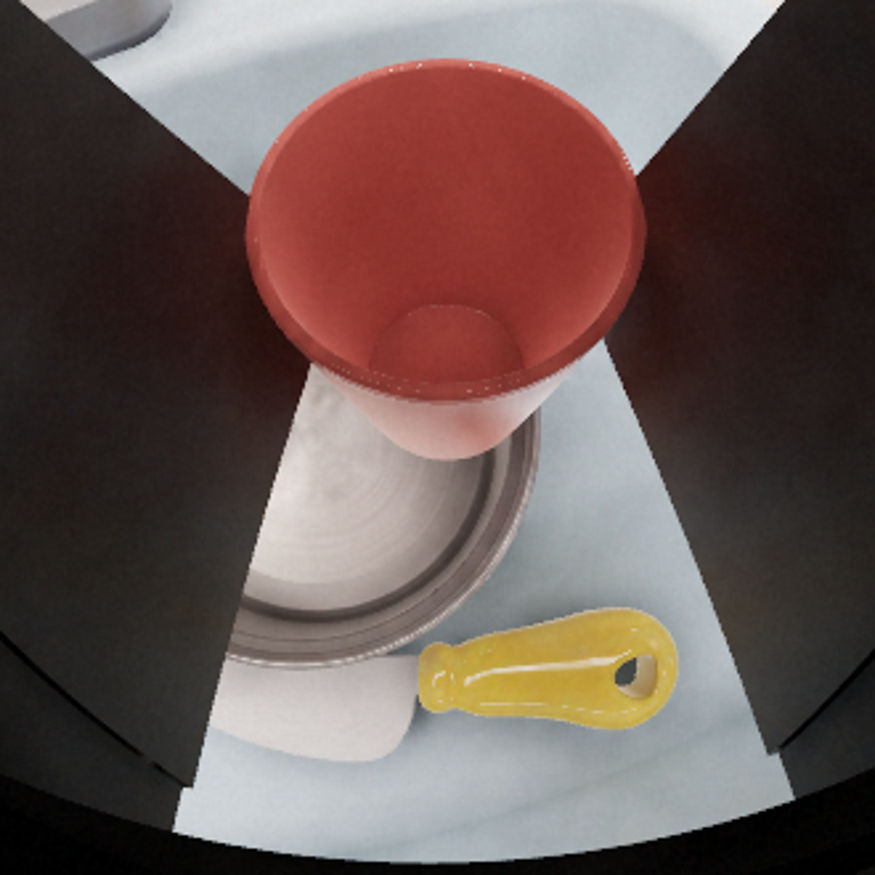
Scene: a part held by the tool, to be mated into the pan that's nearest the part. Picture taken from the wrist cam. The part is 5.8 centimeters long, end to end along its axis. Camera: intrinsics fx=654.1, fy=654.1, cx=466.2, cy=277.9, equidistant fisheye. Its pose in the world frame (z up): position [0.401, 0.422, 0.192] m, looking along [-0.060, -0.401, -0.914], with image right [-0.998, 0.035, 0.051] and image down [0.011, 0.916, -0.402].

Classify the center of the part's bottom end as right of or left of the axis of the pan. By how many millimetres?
31.5 mm right

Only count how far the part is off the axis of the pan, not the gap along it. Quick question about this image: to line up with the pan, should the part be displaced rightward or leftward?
It should be displaced leftward.

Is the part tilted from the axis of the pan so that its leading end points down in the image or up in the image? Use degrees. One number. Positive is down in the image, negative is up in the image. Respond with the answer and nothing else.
+3

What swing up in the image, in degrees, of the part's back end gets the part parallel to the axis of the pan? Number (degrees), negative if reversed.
-3

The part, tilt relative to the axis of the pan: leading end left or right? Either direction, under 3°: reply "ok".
ok

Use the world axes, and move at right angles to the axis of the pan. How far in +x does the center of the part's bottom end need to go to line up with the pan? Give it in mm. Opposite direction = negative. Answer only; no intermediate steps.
+31.7

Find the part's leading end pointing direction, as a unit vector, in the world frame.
[-0.02, 0.06, -1.00]

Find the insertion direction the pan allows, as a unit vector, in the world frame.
[0.00, 0.00, -1.00]

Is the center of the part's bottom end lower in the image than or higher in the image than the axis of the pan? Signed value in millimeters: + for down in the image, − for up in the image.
-6.1

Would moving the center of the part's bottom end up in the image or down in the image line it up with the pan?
Down
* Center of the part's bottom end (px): (446, 378)
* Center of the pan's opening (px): (283, 413)
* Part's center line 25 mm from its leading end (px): (446, 325)
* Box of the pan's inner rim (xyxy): [70, 198, 529, 660]
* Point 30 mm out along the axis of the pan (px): (241, 371)
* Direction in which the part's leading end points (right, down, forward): [-0.02, 0.45, 0.89]
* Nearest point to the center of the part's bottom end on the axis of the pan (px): (275, 405)
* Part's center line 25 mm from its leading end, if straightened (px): (450, 334)
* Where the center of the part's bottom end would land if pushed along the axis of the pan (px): (446, 387)
